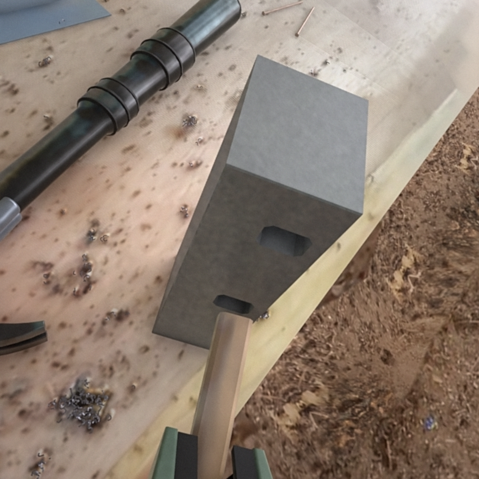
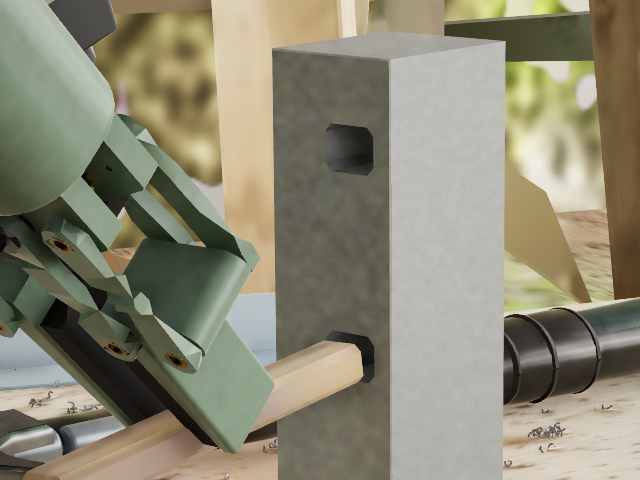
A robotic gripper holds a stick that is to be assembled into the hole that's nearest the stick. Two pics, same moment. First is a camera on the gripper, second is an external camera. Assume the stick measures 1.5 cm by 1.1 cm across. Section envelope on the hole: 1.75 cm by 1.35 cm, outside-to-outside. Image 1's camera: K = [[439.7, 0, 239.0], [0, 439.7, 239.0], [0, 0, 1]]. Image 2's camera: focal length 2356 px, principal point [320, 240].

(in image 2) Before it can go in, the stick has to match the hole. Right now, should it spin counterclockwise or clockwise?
clockwise
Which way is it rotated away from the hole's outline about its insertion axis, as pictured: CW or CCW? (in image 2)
CCW
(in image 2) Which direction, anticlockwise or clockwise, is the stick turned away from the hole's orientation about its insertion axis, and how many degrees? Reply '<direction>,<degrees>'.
anticlockwise,3
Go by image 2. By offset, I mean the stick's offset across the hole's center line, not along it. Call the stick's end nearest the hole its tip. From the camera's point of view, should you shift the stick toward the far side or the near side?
The far side
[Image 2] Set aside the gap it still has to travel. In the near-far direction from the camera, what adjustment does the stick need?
Move it farther from the camera.
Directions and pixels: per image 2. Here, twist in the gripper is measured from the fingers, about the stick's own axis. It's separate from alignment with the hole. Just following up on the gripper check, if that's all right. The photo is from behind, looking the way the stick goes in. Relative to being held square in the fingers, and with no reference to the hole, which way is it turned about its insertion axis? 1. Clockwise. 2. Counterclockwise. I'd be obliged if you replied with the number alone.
2
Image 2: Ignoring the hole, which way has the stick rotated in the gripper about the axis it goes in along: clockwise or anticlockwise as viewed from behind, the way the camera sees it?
anticlockwise
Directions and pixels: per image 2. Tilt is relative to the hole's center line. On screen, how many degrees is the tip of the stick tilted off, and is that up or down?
5°, up
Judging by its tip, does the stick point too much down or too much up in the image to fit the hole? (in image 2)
up
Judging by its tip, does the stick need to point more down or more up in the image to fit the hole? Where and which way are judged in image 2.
down
